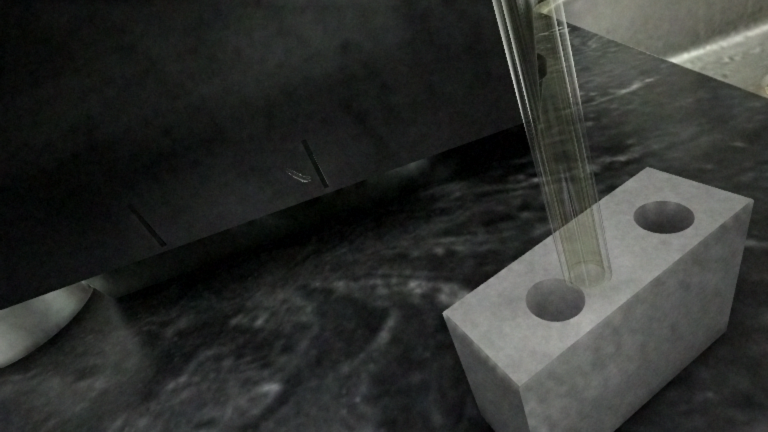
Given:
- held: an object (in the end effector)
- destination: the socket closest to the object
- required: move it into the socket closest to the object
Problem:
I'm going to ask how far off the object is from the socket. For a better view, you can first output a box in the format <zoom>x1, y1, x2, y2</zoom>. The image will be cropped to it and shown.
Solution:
<zoom>510, 140, 710, 340</zoom>
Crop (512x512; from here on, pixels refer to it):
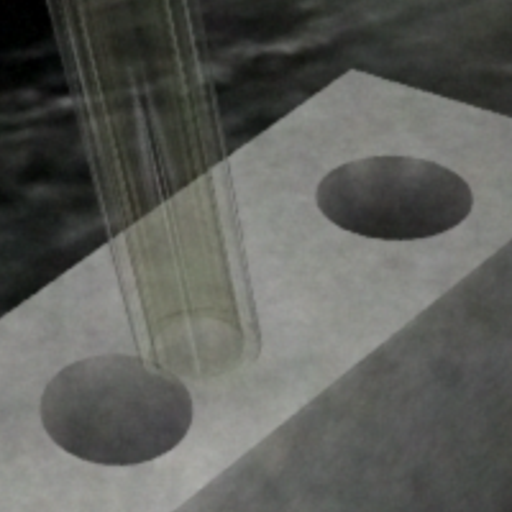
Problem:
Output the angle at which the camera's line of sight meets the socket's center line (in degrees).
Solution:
40°
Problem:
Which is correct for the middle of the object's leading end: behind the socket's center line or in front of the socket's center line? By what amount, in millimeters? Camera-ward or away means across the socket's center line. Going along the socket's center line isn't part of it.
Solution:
behind, 3.3 mm
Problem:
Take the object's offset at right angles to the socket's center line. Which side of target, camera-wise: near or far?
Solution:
Far.
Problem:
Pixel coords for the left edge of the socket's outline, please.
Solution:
[39, 408]
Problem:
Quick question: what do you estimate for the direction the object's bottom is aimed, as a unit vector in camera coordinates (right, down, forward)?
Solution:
[0.38, 0.81, 0.45]
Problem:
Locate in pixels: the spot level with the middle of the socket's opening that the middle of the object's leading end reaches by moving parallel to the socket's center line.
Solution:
[200, 375]
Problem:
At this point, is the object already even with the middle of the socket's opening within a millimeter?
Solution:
no
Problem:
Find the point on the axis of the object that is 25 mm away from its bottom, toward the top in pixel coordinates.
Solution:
[142, 96]
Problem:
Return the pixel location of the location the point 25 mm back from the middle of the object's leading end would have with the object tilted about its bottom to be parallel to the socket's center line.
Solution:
[179, 107]
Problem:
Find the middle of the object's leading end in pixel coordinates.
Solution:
[198, 347]
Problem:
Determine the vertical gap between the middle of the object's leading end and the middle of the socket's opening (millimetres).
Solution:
3.5 mm
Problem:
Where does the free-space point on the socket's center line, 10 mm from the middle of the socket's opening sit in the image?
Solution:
[102, 326]
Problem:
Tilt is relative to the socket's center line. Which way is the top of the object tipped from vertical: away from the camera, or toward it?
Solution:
away
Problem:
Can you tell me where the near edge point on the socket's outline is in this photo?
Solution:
[118, 465]
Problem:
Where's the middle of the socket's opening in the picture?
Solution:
[114, 407]
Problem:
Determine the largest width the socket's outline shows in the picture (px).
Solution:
153 px
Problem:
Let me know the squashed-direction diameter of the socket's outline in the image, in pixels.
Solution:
111 px
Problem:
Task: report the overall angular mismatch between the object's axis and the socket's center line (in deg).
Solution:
7°
